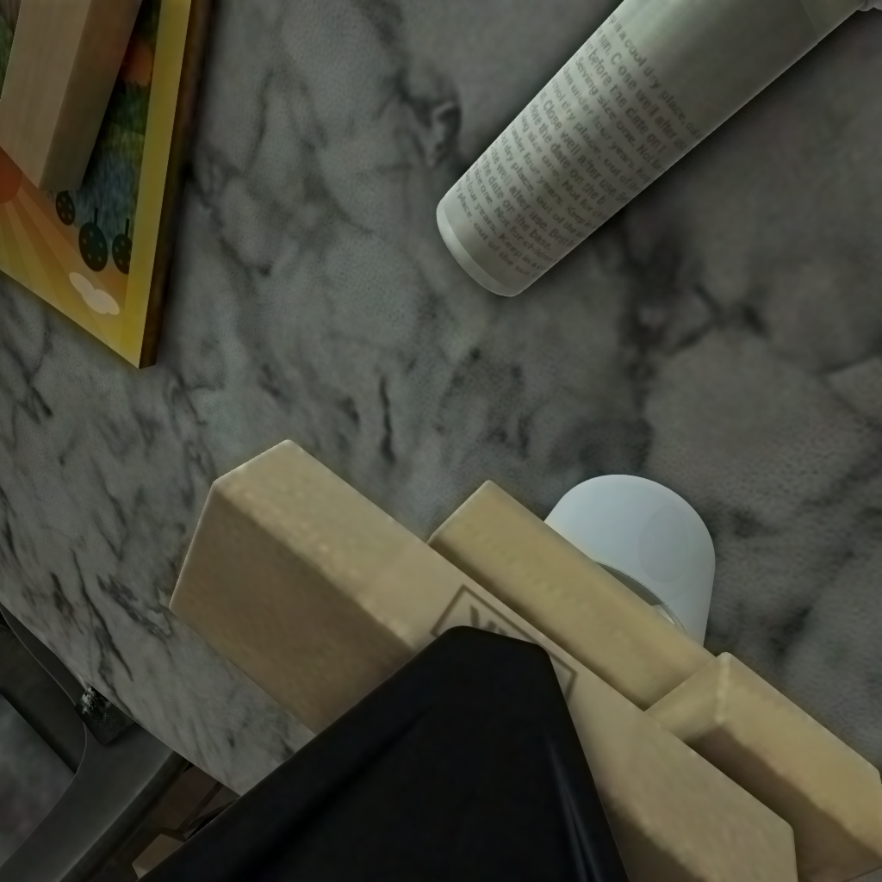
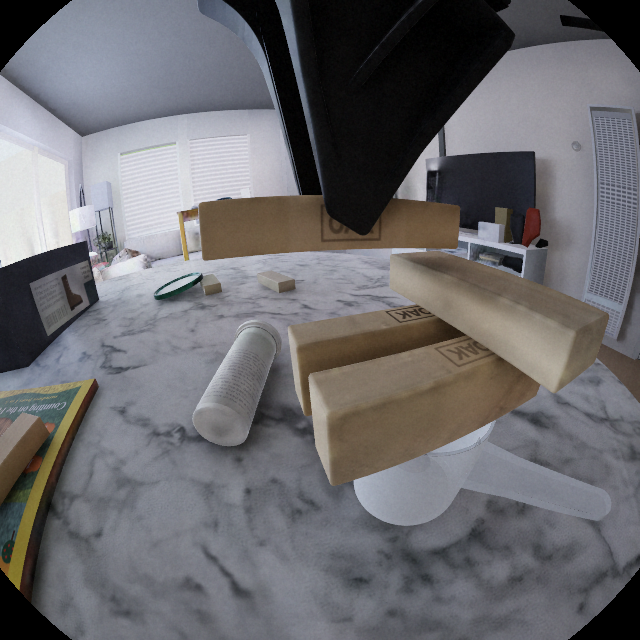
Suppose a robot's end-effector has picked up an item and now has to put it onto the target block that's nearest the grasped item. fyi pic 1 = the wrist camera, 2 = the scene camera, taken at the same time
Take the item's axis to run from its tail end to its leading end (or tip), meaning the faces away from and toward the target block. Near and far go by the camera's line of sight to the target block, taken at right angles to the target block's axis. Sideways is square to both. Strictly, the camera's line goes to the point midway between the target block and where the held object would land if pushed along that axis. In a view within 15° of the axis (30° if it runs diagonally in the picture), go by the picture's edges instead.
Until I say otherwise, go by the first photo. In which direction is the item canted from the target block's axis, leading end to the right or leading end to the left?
left

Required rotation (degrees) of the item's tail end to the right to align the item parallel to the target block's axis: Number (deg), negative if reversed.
-2.9

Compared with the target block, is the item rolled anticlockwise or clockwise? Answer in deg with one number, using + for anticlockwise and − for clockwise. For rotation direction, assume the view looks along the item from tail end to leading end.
0.4

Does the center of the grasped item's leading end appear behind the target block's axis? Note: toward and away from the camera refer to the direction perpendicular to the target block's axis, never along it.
no
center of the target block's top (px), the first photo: (513, 639)
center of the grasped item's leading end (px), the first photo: (476, 669)
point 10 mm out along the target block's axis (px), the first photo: (491, 678)
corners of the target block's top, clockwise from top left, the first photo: (433, 530), (648, 706), (593, 748), (398, 581)
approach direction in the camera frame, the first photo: [0.45, -0.34, 0.82]
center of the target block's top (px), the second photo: (364, 321)
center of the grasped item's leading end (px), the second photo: (336, 244)
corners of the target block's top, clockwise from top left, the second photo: (286, 324), (413, 303), (439, 319), (296, 347)
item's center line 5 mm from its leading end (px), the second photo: (336, 228)
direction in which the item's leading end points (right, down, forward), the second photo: [0.02, 0.93, 0.37]
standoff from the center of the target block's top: 2.1 cm
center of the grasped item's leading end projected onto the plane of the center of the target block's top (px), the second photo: (338, 310)
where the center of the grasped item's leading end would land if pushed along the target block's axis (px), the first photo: (530, 584)

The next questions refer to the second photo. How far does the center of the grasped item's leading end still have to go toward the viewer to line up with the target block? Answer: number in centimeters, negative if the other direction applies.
0.9

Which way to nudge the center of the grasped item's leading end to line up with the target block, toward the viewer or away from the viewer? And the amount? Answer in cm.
toward, 0.9 cm
